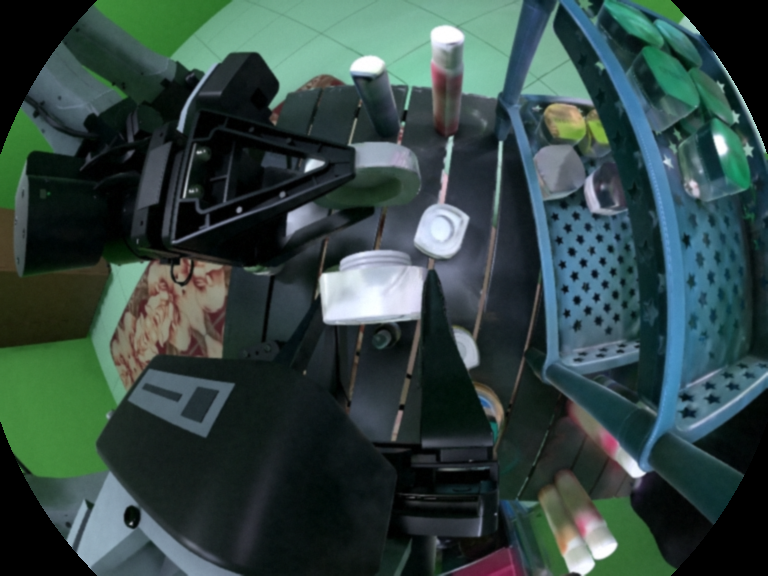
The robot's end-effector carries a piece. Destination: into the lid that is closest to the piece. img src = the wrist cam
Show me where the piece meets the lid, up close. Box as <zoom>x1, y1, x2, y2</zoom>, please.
<zoom>230, 100, 470, 340</zoom>
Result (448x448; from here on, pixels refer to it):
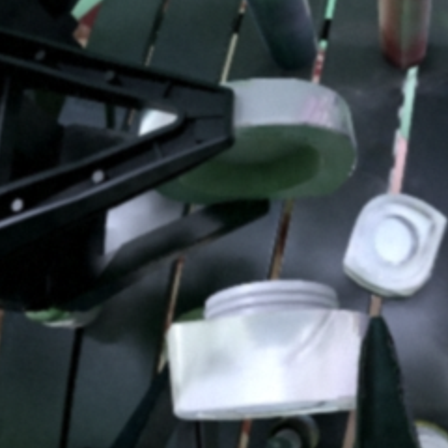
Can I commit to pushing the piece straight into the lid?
Not yet. Tilt the piece's rear end 6.8° further from the camera, pivoting on its leading end. Move the piece 2.6 mm to the left and 14.1 mm nearer to the camera. Then guide it straight in.
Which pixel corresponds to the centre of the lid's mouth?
(250, 170)
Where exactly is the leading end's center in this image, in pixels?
(270, 301)
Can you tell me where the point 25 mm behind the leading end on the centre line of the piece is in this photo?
(278, 393)
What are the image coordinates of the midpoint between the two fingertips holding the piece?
(275, 349)
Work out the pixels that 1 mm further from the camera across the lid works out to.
1.5
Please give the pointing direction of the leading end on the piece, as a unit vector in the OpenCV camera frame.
[-0.08, -0.98, 0.18]
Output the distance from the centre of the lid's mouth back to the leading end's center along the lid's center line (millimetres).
32.6 mm
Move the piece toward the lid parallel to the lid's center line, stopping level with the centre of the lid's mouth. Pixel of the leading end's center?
(261, 189)
